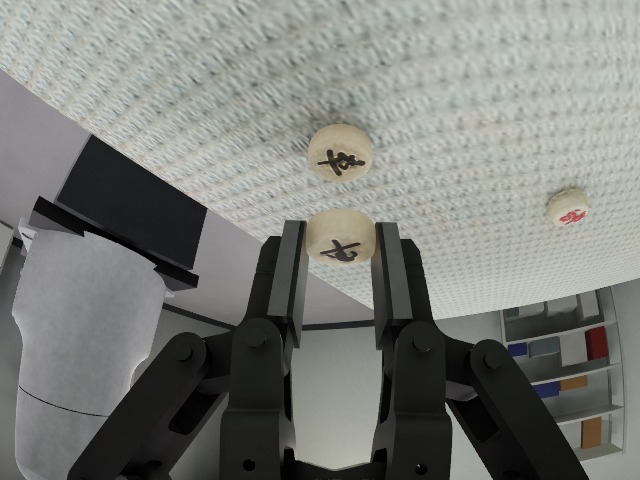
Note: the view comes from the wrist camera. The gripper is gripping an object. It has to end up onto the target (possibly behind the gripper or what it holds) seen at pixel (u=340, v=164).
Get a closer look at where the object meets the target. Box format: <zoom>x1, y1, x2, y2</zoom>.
<zoom>240, 80, 430, 270</zoom>
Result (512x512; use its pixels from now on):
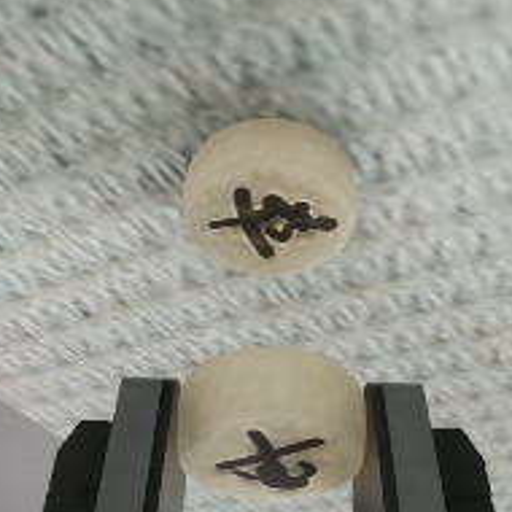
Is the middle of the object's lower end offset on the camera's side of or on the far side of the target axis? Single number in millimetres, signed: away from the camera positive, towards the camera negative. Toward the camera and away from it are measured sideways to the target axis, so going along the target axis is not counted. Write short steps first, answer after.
Leading end at (271, 392), target at (269, 228)
Gap along the axis ≈ 22.7 mm
Pushed straight on, it lands at (274, 256)
Its miss has a component of 28.5 px away from the camera
Scale that way ≈ 4.47 px/mm
Offset = 28.5 / 4.47 = 6.4 mm
=> 6.4
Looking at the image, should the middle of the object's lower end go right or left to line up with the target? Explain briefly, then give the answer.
Leading end at (271, 392), target at (269, 228)
Gap along the axis ≈ 22.7 mm
Pushed straight on, it lands at (274, 256)
Its miss has a component of 5.0 px right
Scale that way ≈ 7.01 px/mm
Offset = 5.0 / 7.01 = 0.7 mm
=> Left
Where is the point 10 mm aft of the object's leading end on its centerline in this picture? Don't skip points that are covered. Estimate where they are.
(270, 460)
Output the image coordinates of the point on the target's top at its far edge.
(269, 279)
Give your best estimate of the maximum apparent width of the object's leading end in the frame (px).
182
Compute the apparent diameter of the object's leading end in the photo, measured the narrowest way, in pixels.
93
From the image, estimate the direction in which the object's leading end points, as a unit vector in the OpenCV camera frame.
[0.04, -0.88, 0.47]
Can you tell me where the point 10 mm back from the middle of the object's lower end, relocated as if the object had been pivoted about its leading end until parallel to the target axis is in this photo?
(269, 461)
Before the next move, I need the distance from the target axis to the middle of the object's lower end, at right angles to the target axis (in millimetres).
6.4
